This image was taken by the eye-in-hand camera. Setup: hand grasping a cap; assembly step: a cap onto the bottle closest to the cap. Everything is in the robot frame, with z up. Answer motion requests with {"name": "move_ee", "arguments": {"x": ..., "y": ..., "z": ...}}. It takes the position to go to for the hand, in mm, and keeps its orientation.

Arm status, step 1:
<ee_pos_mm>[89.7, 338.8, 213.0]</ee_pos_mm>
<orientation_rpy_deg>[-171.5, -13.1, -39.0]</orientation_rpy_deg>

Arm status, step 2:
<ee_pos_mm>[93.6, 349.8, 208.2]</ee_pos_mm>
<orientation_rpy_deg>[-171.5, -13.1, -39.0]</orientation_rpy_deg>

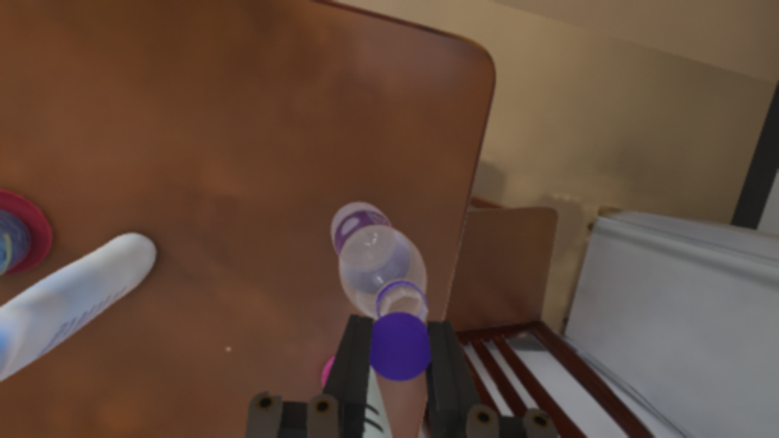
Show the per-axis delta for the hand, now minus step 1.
[3.9, 11.0, -4.8]

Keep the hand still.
{"name": "move_ee", "arguments": {"x": 93.6, "y": 349.8, "z": 208.2}}

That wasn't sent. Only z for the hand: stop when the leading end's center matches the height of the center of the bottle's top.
{"name": "move_ee", "arguments": {"x": 93.6, "y": 349.8, "z": 186.7}}
